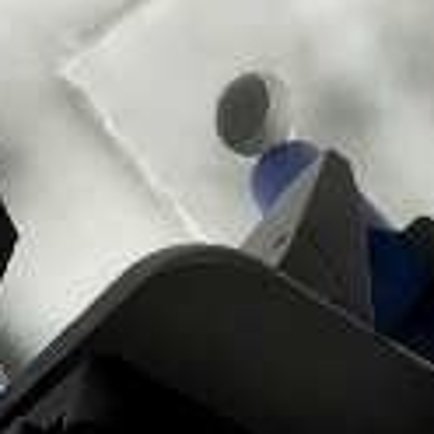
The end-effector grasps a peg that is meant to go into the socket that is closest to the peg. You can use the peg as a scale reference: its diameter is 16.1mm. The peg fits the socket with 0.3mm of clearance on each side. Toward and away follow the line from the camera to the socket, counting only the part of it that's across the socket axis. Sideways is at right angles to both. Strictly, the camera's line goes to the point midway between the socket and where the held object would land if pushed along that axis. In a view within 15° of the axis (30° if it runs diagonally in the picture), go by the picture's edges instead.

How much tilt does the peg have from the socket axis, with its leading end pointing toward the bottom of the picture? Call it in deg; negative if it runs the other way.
-8
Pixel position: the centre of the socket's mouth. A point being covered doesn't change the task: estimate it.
(256, 114)
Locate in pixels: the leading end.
(292, 182)
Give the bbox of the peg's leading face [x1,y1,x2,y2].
[249, 140, 335, 223]
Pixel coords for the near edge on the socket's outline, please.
(221, 96)
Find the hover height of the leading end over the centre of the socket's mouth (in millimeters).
18.3 mm
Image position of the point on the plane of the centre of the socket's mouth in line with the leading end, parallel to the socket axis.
(255, 161)
